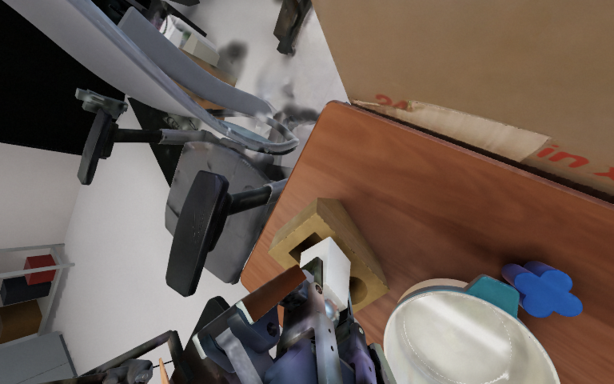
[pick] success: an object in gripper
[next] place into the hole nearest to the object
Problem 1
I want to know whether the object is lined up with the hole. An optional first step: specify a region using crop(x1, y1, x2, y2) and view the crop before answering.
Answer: crop(270, 190, 390, 310)
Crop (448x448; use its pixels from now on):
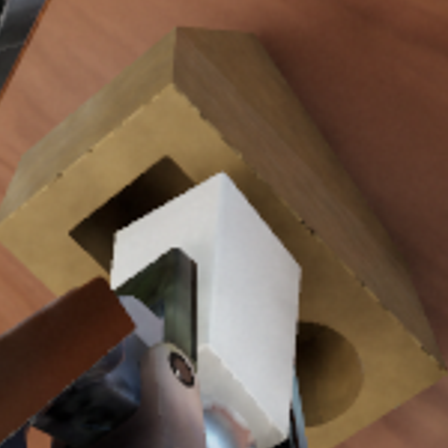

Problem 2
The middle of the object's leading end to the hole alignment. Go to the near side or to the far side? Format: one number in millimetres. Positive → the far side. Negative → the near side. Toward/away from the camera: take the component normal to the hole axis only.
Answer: 1.3

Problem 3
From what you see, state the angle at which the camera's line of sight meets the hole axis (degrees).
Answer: 33

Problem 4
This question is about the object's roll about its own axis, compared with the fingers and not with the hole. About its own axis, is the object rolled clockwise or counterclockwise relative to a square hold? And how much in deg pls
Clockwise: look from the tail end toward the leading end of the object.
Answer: 5 deg clockwise

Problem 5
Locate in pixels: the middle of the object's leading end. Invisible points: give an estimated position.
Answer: [207, 249]

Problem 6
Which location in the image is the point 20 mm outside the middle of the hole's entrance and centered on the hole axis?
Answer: [158, 284]

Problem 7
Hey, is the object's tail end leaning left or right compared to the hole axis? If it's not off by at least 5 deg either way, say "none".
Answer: none

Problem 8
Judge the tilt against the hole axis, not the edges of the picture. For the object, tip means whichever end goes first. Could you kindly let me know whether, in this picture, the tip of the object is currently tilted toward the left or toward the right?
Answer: The tip is tilted toward the right.

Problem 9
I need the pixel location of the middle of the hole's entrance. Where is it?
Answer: [161, 239]

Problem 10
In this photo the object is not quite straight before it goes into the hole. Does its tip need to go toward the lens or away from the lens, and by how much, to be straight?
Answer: Away from the lens, 3°

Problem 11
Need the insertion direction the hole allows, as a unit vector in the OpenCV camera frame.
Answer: [0.07, -0.29, 0.95]

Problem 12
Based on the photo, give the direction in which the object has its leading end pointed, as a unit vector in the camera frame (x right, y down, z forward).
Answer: [0.13, -0.34, 0.93]

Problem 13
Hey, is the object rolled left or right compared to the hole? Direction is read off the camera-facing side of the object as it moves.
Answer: Right

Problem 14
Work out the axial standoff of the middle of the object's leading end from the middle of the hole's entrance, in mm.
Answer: 5.6

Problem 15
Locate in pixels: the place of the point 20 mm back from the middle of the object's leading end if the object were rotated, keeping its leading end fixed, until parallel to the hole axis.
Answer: [208, 296]

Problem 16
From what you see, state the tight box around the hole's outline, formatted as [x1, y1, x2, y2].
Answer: [66, 153, 258, 320]
